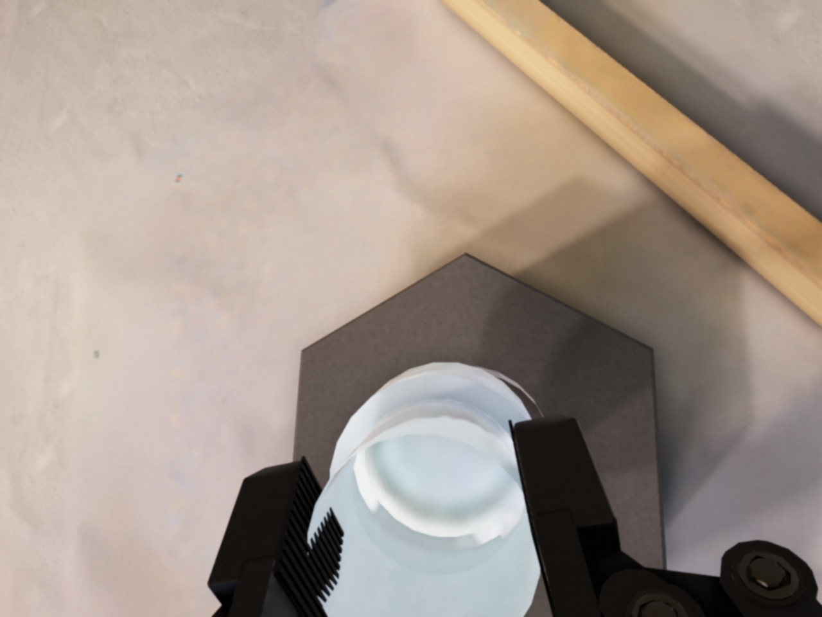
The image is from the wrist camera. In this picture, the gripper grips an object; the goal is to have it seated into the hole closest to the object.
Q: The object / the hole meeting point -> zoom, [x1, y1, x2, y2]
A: [310, 230, 690, 610]
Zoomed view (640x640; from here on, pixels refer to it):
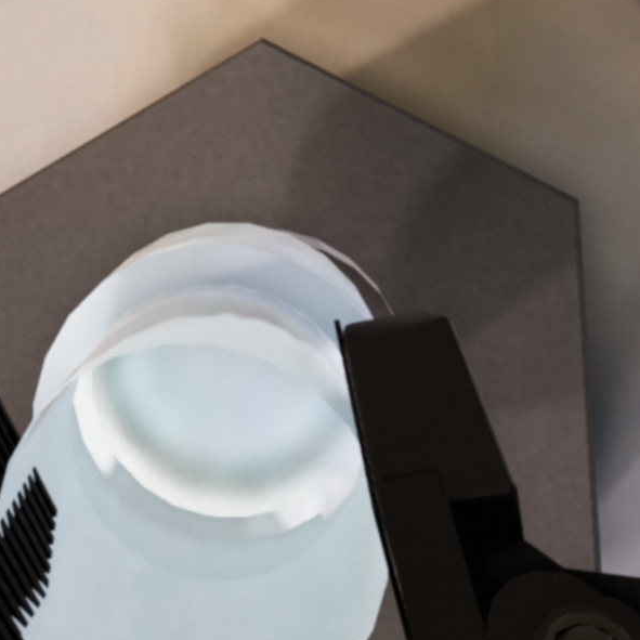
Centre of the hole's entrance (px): (257, 378)
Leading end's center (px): (227, 377)
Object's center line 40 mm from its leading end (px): (192, 521)
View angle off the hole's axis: 9°
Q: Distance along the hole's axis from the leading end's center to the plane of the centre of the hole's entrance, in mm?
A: Can't tell exactly when looking along the axis: probably 20 to 36 mm. A side view would help.
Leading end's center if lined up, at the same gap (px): (226, 379)
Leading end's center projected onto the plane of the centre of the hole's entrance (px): (258, 376)
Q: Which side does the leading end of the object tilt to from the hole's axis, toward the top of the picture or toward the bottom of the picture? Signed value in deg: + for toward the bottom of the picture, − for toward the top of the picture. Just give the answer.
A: -16
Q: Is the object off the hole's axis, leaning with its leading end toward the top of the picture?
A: Yes
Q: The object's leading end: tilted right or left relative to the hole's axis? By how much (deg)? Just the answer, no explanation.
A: Left, 6°
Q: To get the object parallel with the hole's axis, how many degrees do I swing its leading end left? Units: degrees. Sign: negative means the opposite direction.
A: -6
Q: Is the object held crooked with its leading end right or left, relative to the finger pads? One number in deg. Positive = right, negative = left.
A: 0
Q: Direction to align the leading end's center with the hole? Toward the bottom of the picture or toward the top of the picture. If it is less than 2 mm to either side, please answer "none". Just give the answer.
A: none
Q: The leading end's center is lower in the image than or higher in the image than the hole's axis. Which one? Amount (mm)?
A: 0 mm
